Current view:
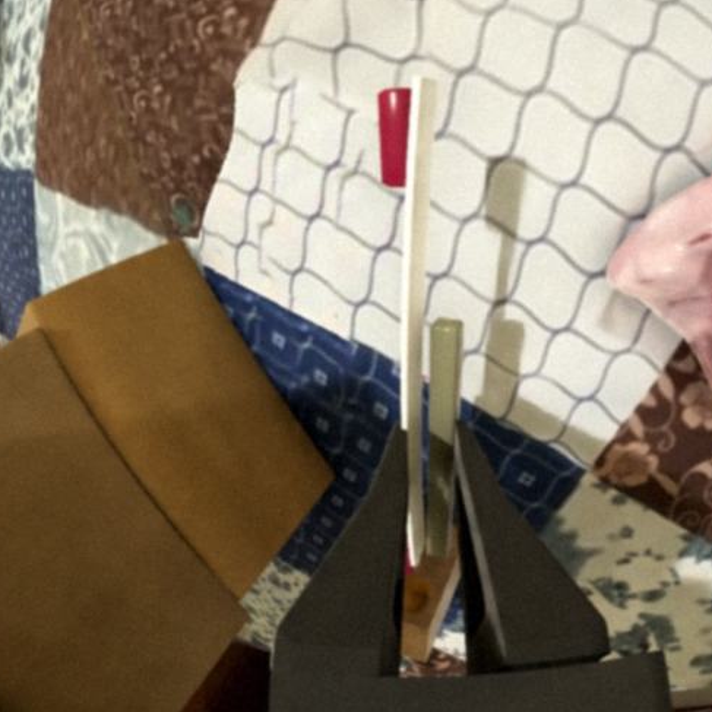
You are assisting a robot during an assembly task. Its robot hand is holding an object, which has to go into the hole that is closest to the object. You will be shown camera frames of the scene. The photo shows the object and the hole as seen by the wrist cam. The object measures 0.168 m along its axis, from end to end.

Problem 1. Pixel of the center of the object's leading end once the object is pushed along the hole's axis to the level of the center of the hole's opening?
(404, 595)
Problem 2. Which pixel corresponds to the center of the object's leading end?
(404, 563)
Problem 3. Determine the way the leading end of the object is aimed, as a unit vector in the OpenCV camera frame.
[0.01, 0.83, 0.56]
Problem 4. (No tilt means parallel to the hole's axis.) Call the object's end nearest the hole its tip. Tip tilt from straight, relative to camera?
3° away from the camera.
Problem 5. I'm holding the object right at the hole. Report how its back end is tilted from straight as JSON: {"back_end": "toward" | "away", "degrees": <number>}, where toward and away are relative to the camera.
{"back_end": "toward", "degrees": 3}
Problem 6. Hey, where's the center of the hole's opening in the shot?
(410, 595)
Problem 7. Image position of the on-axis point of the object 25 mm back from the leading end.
(403, 526)
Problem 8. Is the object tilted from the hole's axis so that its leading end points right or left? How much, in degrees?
0°
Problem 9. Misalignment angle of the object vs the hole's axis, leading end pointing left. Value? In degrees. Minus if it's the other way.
0
